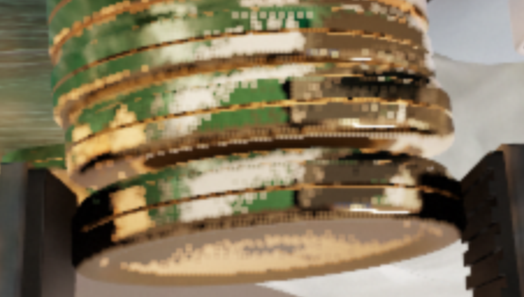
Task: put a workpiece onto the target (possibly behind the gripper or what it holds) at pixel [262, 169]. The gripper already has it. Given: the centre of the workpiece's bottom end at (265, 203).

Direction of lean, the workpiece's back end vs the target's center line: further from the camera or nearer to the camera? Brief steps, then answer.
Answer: If it were straight, the workpiece would be seen about 85° from end-on
It's seen about 77° from end-on
Its back end leans 85 - 77 = 8° nearer to the camera, so its leading end points further from the camera
Answer: nearer

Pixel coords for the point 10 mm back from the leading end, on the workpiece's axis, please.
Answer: (270, 254)

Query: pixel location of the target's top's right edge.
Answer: (450, 151)

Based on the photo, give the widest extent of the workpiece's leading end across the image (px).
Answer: 375

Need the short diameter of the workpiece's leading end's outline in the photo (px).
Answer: 86

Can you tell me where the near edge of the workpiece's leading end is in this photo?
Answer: (260, 150)

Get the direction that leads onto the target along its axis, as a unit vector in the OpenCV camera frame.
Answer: [-0.09, -0.99, 0.12]

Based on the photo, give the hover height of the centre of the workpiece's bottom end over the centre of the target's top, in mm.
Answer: 6.8

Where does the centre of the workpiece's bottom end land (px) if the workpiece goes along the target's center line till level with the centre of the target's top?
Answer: (262, 169)
